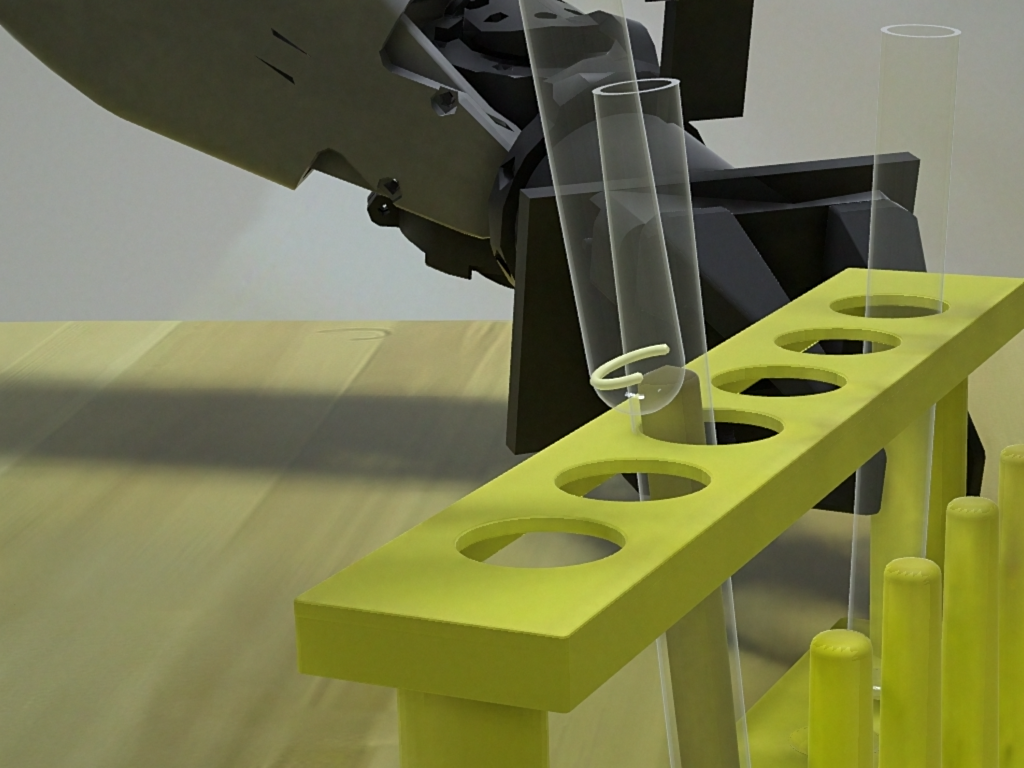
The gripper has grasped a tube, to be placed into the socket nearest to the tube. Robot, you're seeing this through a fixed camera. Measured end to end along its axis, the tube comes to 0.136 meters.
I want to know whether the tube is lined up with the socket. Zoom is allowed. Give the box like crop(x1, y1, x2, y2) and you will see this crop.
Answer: crop(400, 0, 930, 530)
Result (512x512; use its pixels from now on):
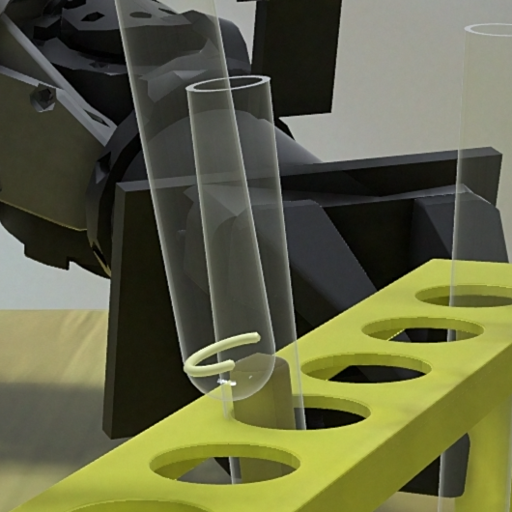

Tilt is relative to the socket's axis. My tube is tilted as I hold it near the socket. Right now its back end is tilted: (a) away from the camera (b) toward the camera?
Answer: b

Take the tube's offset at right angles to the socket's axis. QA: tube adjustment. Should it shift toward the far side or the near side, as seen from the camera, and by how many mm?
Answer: Near side, 2 mm

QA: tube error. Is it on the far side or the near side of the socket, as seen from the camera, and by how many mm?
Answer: Far side, 2 mm

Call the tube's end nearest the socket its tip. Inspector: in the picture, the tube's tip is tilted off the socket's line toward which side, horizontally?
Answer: Right

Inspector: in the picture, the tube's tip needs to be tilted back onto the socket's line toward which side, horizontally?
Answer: Left

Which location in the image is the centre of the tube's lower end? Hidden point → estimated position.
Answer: [236, 396]

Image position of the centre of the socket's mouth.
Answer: [224, 463]

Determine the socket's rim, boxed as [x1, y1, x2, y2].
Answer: [149, 442, 300, 485]

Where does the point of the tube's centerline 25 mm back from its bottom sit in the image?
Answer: [209, 242]

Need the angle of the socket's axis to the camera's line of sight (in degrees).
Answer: 74

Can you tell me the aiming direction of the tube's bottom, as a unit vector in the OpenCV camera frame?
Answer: [0.19, 0.91, 0.36]

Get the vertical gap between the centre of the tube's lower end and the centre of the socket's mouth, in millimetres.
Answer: 10

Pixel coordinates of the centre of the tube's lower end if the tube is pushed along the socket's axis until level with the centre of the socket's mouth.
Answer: [237, 459]

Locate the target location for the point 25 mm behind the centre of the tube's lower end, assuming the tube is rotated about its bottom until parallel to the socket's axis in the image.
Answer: [236, 234]
